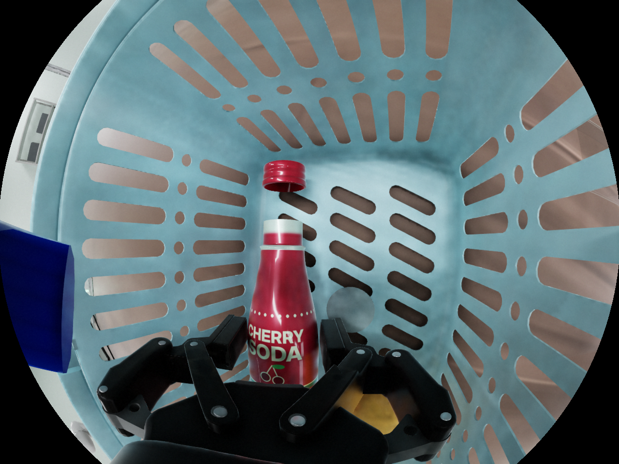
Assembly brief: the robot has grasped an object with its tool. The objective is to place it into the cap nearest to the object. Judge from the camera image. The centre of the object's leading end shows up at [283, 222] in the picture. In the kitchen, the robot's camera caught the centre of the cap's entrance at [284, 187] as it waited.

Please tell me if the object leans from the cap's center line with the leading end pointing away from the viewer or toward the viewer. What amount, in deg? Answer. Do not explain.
away, 5°
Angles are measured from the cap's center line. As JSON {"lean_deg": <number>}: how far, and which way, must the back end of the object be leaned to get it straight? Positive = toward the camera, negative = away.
{"lean_deg": -5}
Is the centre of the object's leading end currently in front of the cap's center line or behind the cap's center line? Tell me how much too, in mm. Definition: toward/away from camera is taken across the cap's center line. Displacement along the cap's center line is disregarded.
Unclear from this view: probably between 6.0 mm in front and 8.0 mm behind. I'd look again from closer, or from another side.
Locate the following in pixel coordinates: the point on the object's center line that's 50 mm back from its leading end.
[282, 290]
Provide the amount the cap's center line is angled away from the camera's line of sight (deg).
76°
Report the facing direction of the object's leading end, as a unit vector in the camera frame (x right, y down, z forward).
[0.01, -0.99, 0.11]
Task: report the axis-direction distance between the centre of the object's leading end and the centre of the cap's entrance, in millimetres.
25.5 mm
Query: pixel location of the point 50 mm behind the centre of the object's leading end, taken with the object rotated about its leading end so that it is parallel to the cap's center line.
[283, 289]
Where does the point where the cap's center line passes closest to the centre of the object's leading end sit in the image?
[283, 222]
